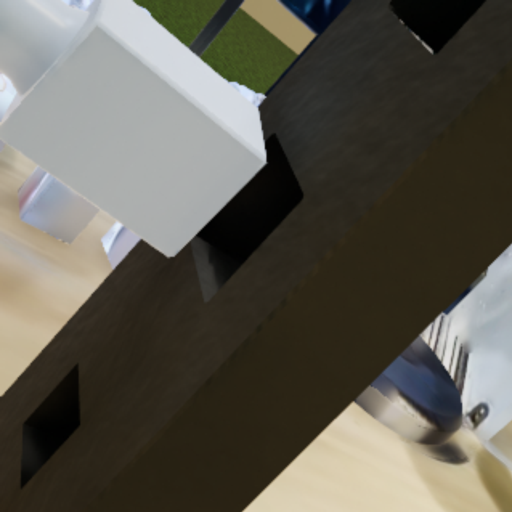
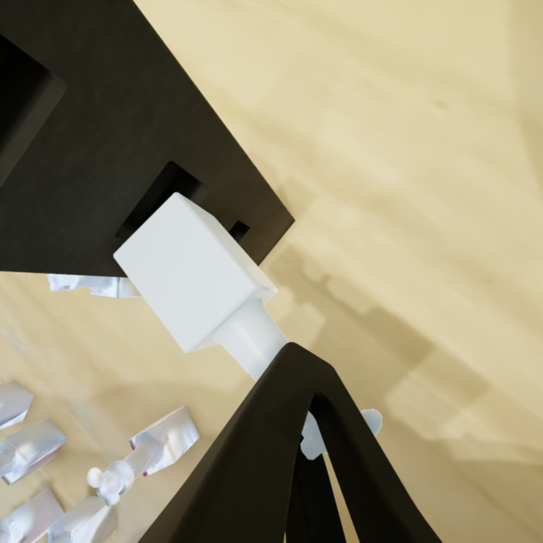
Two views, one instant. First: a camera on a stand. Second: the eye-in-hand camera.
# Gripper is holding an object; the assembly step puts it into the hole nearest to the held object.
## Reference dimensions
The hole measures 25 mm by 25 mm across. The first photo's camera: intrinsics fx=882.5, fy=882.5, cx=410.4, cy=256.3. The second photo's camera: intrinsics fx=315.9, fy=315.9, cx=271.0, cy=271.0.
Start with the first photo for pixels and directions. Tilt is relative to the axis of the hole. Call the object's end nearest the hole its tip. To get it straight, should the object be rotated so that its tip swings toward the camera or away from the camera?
Away from the camera

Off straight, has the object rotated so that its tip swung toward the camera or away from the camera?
Toward the camera

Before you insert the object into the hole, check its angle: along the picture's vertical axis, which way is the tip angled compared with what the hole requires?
Down

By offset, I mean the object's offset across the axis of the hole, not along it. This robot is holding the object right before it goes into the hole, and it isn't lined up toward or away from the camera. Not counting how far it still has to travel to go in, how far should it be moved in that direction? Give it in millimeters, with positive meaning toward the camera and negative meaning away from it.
+4.3 mm

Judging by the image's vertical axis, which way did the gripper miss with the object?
Up

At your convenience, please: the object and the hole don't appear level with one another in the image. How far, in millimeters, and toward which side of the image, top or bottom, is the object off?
Toward the top, 2.4 mm
